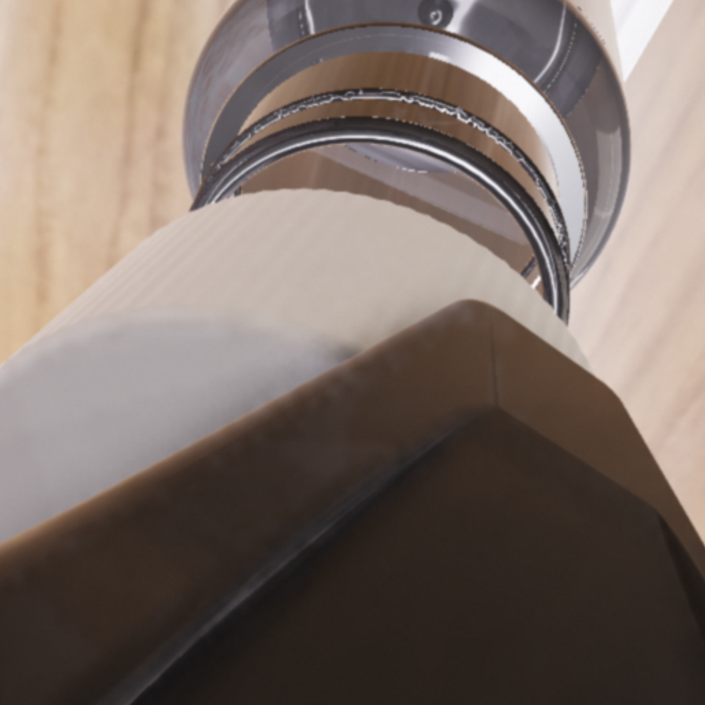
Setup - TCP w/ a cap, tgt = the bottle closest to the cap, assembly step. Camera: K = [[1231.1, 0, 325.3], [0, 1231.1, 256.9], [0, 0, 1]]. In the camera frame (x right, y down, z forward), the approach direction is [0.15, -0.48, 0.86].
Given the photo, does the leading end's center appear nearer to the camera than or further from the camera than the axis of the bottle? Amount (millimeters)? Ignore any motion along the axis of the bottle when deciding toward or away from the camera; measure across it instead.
2 mm nearer
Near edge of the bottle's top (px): (409, 126)
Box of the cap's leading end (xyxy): [70, 187, 619, 688]
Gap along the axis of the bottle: 23 mm
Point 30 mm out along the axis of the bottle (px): (305, 560)
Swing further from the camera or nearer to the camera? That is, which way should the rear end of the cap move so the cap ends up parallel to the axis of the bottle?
Further
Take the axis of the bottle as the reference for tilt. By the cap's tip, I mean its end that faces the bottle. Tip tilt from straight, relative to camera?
6° away from the camera.
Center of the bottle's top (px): (365, 307)
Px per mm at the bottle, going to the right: 12.1
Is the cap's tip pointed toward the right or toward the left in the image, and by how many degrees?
Toward the right, 9°
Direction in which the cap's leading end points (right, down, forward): [0.28, -0.36, 0.89]
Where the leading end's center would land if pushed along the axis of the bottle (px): (370, 282)
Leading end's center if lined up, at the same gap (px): (323, 486)
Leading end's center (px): (328, 457)
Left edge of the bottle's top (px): (170, 260)
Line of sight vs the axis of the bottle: 32°
